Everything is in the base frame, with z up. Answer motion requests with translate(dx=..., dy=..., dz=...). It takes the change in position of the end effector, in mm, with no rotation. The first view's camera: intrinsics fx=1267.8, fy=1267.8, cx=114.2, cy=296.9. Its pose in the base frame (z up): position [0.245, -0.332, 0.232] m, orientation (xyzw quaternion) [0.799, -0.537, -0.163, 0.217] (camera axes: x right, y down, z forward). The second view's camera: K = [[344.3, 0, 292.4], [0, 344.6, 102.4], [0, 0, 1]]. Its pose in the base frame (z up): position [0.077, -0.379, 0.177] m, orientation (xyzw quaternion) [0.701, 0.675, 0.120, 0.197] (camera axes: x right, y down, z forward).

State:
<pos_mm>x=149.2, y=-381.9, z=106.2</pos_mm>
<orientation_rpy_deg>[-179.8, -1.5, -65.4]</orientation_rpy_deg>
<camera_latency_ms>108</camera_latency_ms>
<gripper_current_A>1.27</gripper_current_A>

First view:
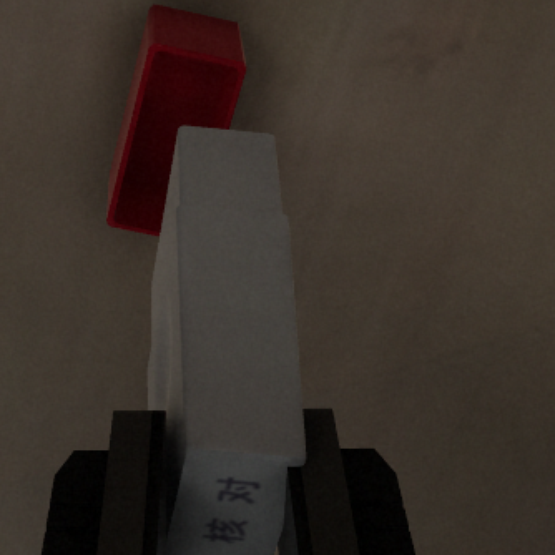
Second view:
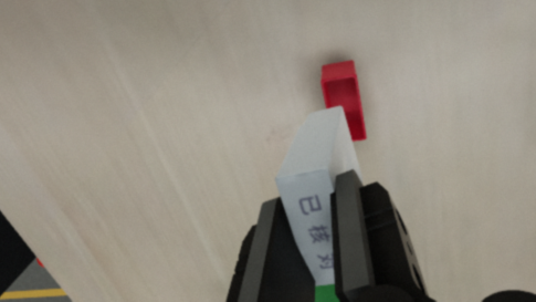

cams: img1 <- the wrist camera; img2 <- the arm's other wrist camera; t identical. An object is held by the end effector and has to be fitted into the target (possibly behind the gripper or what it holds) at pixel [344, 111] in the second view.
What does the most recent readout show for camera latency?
108 ms
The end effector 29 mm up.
translate(dx=0.0, dy=0.0, dz=29.0)
